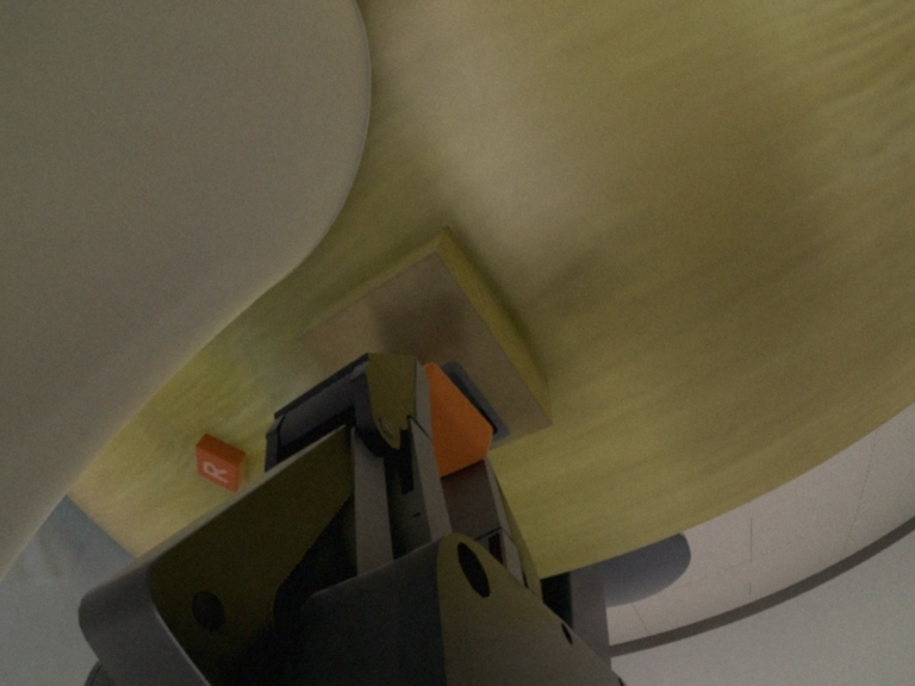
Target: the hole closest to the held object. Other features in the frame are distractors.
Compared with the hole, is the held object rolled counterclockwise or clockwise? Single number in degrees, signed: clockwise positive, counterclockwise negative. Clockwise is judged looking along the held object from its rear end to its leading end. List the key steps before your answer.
Across its leading end, its midline runs from (397, 380) to (459, 445)
Matched to the hole, that would run from (402, 378) to (454, 447)
So it's rolled about 7° counterclockwise
=> -7

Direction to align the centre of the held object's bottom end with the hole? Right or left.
right

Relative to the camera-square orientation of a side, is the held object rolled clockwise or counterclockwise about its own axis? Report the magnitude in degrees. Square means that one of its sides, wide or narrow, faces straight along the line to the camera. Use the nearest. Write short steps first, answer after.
Across its leading end, its midline runs from (397, 380) to (459, 445)
Square to the camera, that would run from (385, 396) to (473, 432)
So it's rolled about 31° clockwise
=> 31° clockwise

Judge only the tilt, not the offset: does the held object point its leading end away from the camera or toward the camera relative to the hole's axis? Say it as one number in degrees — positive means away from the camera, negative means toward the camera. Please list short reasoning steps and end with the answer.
If it were straight, the held object would be seen about 41° from end-on
It's seen about 41° from end-on
Its rear end leans 41 - 41 = 0°
=> 0

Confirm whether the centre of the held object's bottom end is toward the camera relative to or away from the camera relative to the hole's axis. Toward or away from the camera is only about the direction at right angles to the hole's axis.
toward

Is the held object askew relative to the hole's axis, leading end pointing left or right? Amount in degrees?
6° right

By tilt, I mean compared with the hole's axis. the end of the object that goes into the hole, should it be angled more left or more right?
left
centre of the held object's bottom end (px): (429, 414)
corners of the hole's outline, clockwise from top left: (381, 404), (453, 369), (500, 432), (430, 459)
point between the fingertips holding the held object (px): (418, 435)
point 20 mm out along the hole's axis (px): (433, 455)
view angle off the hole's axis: 41°
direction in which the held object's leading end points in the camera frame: [0.20, -0.47, 0.86]
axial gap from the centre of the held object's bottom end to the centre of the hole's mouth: 20.2 mm
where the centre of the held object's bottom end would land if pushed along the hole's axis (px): (438, 379)
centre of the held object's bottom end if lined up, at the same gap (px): (433, 455)
